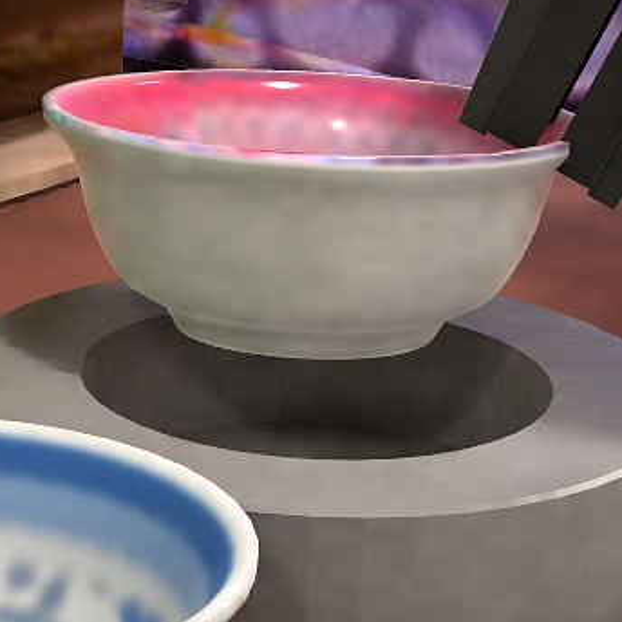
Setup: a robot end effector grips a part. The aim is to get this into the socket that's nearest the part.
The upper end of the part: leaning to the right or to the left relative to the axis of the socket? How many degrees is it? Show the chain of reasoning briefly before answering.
Lower end at (305, 328)
30 mm back along its center line: (314, 143)
If it were straight, that would be at (314, 147)
The difference has a component of 0.0 px to the right
At about 6.34 px/mm, that's 0.0 / 6.34 = 0.0 mm
Its upper end leans asin(0.0 / 30) = 0° that way
=> 0°
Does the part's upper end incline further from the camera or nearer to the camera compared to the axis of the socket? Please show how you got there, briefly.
Lower end at (305, 328)
30 mm back along its center line: (314, 143)
If it were straight, that would be at (314, 147)
The difference has a component of 4.2 px further from the camera
At about 1.59 px/mm, that's 4.2 / 1.59 = 2.6 mm
Its upper end leans asin(2.6 / 30) = 5° that way, so its lower end points nearer to the camera
=> further
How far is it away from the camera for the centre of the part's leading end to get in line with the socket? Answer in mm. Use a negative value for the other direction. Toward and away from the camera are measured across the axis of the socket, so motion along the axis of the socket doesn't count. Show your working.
Lower end at (305, 328), socket at (317, 375)
Gap along the axis ≈ 2.8 mm
Pushed straight in, it lands at (304, 345)
Its miss has a component of 29.6 px further from the camera
Scale that way ≈ 2.04 px/mm
Offset = 29.6 / 2.04 = 14.5 mm
=> -14.5
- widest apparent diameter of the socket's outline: 474 px
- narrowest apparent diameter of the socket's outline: 155 px
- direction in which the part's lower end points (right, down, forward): [-0.05, 0.97, 0.22]
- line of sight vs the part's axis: 77°
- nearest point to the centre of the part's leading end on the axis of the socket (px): (318, 358)
